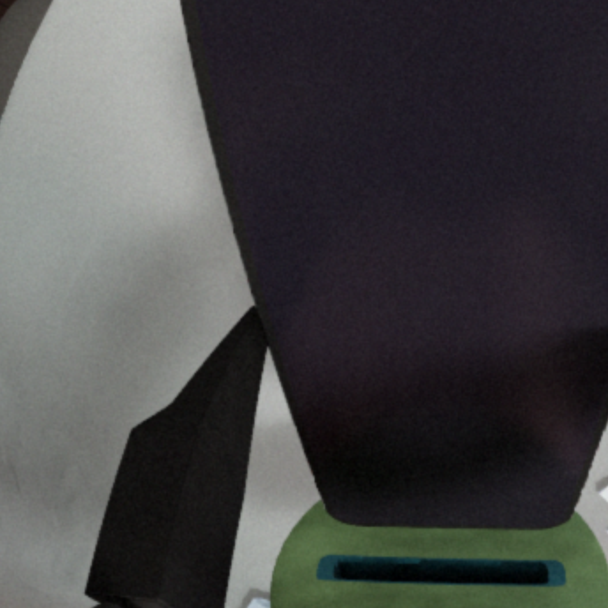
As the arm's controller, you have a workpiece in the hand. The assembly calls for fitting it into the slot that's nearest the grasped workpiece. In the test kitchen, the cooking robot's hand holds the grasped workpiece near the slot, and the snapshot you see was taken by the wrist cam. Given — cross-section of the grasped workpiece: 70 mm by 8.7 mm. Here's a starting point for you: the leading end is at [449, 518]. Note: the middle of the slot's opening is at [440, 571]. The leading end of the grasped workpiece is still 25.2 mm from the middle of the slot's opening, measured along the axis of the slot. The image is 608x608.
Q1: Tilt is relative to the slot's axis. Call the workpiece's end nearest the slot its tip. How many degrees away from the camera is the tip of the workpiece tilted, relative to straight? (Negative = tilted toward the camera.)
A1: 14°

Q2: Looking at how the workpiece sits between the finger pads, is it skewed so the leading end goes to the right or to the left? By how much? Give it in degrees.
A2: 1° left

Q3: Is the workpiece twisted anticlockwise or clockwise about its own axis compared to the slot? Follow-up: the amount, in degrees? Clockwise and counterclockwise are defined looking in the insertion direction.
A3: 0°

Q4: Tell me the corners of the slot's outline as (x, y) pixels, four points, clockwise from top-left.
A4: [336, 556], [547, 561], [549, 584], [331, 578]

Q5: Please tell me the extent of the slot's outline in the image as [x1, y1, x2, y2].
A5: [331, 556, 549, 584]

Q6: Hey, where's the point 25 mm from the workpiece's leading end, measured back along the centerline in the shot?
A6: [449, 469]

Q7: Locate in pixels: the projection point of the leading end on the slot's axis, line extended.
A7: [439, 518]

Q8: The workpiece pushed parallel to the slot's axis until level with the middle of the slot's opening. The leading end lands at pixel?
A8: [449, 571]
